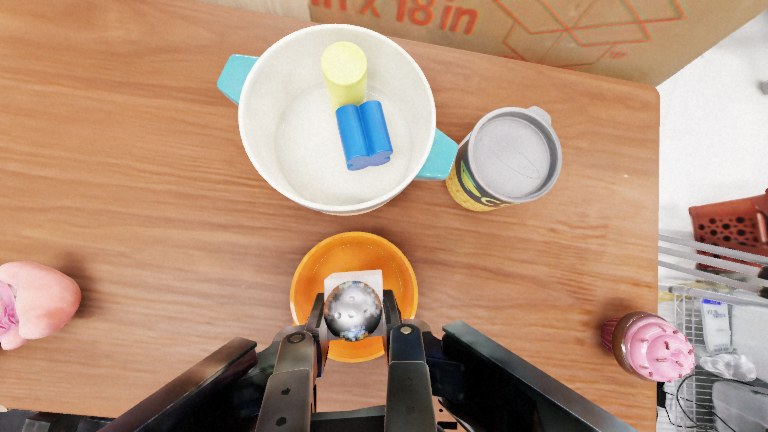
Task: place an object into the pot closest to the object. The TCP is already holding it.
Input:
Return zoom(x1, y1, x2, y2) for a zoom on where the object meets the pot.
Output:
zoom(190, 170, 450, 430)
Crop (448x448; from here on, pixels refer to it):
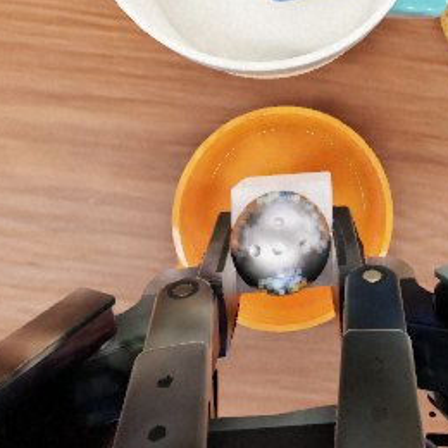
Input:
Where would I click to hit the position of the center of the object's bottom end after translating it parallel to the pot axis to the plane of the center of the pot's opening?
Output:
(290, 216)
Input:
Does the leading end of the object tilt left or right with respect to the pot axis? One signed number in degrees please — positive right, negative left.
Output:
+1
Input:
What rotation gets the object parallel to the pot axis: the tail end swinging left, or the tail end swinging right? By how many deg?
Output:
Right, 1 degree
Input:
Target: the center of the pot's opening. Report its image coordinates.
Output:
(284, 216)
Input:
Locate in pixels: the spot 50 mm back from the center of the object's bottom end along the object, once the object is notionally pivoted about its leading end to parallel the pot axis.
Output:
(287, 250)
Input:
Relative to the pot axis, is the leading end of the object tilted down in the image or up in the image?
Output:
Down
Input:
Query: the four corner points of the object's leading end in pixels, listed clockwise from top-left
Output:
(244, 177), (330, 171), (336, 261), (247, 269)
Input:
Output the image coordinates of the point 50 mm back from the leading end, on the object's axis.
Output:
(284, 233)
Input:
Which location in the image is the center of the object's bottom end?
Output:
(289, 219)
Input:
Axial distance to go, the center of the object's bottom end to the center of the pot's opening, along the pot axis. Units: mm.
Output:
Unclear from nearly end-on: probably 0 to 15 mm. A look from the side would settle it.
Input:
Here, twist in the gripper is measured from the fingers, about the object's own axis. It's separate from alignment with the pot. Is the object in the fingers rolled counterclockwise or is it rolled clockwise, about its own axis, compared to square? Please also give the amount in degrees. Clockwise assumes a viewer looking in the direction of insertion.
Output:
Counterclockwise, 1 degree
